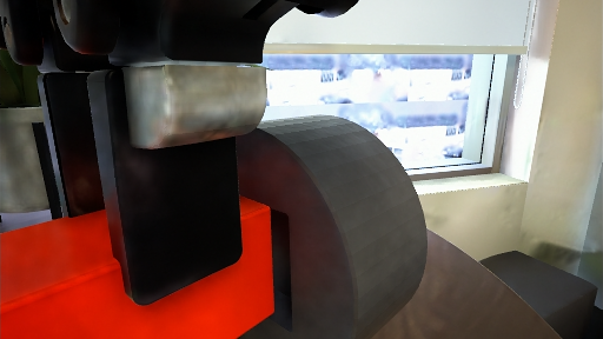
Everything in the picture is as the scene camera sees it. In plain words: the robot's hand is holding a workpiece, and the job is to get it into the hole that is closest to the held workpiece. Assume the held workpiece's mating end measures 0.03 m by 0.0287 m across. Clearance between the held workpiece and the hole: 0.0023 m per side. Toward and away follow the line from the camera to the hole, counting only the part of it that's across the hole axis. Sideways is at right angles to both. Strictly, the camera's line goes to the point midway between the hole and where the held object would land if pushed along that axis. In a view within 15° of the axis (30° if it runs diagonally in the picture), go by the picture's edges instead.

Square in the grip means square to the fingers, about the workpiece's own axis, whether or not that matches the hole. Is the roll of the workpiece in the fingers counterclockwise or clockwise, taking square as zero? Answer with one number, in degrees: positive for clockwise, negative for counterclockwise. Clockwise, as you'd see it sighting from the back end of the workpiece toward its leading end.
+1

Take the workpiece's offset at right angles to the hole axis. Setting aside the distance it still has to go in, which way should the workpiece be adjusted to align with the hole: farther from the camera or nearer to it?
Farther

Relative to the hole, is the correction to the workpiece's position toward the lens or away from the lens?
Away from the lens

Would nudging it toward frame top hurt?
Yes

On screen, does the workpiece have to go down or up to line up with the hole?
Down

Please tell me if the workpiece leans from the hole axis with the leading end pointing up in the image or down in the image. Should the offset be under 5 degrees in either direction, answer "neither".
neither

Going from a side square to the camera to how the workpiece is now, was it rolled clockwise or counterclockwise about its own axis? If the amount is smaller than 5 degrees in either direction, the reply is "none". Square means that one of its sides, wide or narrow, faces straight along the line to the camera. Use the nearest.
clockwise

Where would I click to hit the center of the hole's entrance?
[248, 255]

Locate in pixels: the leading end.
[237, 242]

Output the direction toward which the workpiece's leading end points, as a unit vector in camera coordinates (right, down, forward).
[0.70, -0.20, 0.69]

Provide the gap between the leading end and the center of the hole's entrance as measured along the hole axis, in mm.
5

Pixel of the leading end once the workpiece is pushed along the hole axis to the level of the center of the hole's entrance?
[251, 236]

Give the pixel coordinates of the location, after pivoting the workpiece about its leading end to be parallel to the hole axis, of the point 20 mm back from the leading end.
[165, 272]

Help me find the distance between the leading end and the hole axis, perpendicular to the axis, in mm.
7
